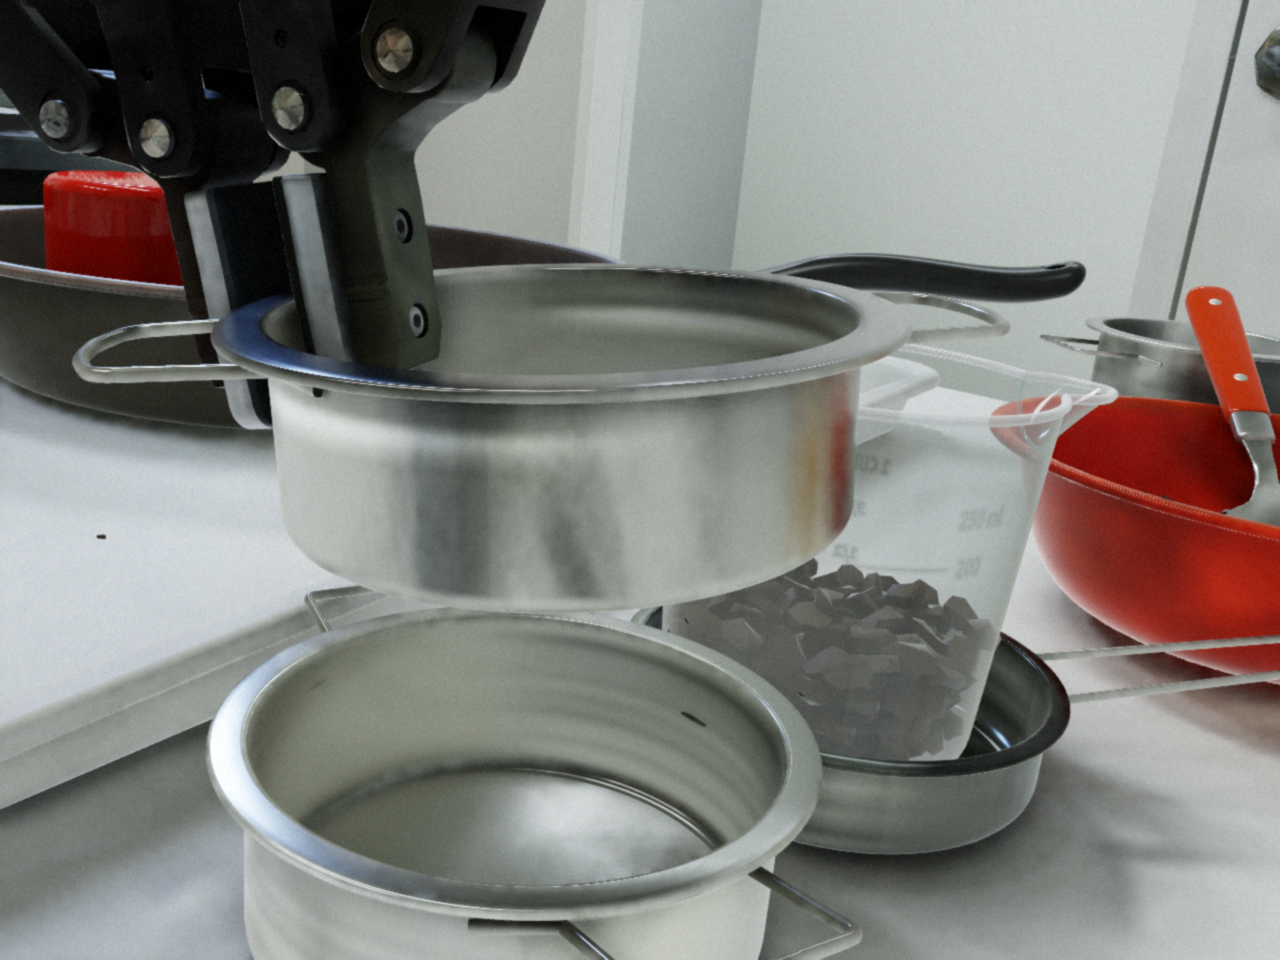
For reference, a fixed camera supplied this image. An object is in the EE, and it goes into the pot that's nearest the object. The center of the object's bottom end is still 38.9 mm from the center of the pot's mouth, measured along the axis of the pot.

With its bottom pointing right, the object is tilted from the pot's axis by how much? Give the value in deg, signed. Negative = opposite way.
6

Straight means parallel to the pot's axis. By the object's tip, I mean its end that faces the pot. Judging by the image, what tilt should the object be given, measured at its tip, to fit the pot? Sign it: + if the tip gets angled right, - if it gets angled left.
-6°

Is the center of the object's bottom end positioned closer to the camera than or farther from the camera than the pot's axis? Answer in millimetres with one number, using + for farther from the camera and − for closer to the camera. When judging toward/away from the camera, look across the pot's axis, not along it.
-3

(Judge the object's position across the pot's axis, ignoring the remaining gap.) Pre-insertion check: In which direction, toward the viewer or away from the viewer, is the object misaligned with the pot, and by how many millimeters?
Toward the viewer, 3 mm

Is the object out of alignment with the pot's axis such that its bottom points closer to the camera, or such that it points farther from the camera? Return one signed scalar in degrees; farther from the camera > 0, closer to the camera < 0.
1

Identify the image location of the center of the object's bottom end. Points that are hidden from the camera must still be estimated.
[571, 504]

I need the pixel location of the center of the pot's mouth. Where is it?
[523, 721]

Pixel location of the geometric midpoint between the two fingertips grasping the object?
[335, 405]

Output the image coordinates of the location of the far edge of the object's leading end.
[573, 430]

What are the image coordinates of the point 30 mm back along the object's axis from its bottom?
[567, 310]

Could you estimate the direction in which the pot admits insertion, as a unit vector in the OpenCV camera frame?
[-0.09, 0.95, 0.28]

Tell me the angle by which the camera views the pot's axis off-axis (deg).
62°

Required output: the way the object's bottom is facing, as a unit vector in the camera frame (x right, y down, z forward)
[0.00, 0.95, 0.31]

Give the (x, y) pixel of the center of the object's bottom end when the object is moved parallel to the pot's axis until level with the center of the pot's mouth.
[552, 731]
